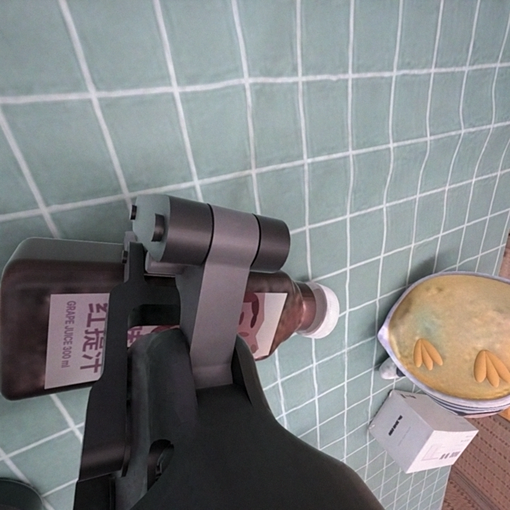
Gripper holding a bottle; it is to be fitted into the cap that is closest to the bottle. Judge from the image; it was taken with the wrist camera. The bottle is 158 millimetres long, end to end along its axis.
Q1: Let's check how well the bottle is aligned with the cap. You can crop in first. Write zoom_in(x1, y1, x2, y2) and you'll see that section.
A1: zoom_in(210, 260, 360, 410)
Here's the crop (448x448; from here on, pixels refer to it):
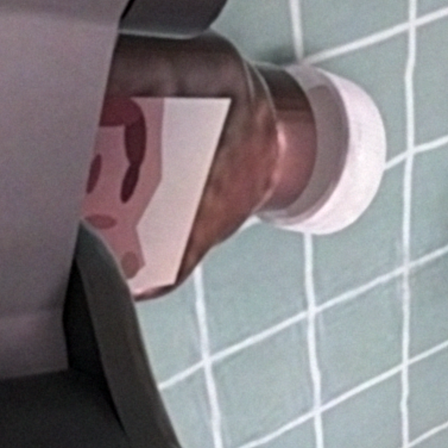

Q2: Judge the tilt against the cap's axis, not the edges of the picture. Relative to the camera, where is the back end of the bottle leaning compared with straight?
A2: Toward the camera

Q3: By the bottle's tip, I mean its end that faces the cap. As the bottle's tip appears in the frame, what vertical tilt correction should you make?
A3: Tip tilted down

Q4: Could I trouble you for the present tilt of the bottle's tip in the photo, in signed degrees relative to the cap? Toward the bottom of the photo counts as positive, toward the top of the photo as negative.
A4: -13°
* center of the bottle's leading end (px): (263, 136)
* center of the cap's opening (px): (286, 143)
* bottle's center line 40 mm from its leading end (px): (128, 141)
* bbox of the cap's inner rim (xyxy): [238, 72, 343, 219]
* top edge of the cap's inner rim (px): (304, 72)
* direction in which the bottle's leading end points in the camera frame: [0.83, 0.08, 0.56]
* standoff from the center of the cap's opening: 8.3 mm
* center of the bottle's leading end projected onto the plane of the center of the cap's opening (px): (287, 143)
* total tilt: 13°
